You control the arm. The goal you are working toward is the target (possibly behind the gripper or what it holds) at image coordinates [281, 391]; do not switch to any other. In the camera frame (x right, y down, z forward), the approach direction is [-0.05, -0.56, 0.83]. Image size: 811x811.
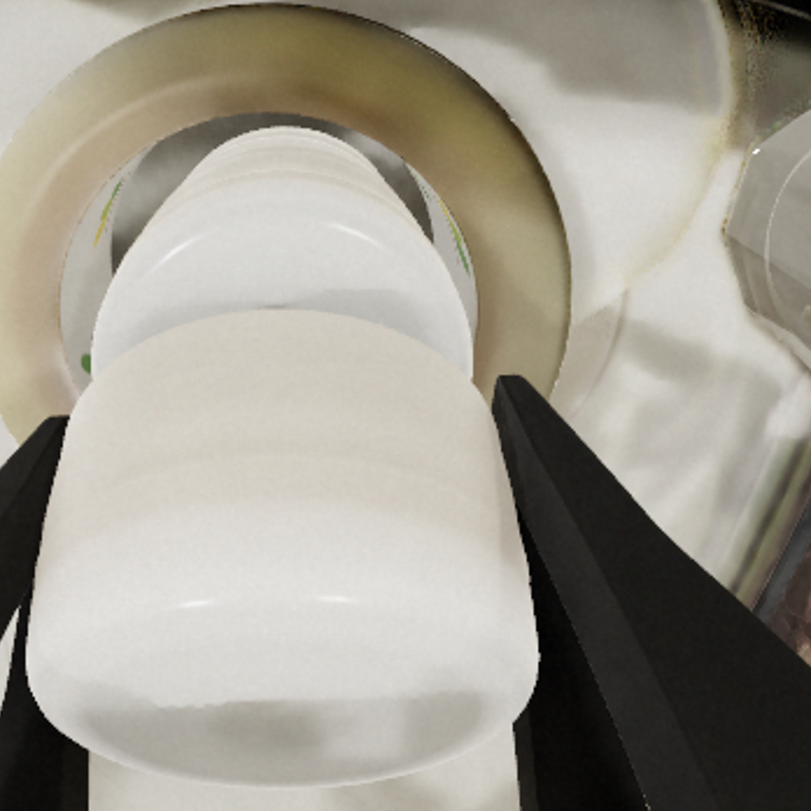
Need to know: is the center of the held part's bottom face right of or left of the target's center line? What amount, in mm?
right, 0.1 mm

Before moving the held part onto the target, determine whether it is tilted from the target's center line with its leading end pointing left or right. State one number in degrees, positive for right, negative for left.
0

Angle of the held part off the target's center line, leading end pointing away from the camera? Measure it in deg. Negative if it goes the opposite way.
-19

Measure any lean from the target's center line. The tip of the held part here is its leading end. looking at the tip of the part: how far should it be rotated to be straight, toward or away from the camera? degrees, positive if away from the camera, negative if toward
+19°

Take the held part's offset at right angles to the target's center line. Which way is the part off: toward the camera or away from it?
Away from the camera, 6.8 mm.

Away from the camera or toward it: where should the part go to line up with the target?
Toward it

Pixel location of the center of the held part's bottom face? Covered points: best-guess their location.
(281, 481)

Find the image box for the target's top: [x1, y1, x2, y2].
[94, 203, 469, 543]

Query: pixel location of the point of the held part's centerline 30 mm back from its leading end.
(282, 713)

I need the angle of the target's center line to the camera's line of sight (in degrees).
26 deg

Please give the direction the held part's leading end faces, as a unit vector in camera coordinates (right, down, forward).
[-0.04, -0.80, 0.60]

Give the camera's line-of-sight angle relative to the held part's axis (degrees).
52 deg

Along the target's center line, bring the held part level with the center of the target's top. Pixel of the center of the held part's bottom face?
(282, 437)

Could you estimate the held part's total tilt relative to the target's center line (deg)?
19 deg
